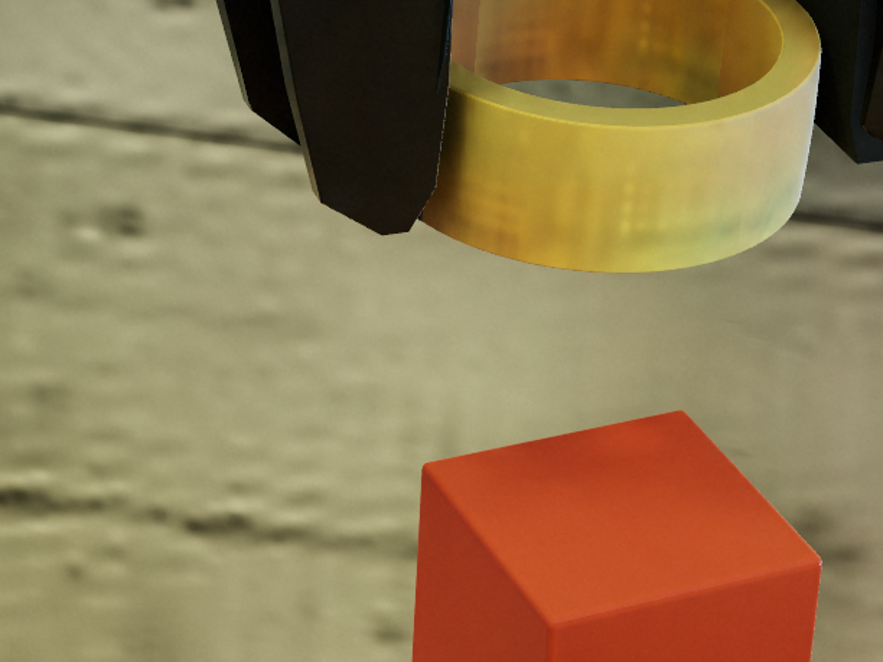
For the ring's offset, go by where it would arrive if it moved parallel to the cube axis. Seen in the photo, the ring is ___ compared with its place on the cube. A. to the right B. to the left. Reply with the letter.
B

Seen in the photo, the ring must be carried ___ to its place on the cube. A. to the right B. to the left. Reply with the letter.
A

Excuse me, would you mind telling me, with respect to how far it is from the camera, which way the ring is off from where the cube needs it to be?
Too far from the camera

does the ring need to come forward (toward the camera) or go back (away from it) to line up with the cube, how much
forward, 11 mm

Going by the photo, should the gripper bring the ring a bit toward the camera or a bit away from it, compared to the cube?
A bit toward the camera, 11 mm.
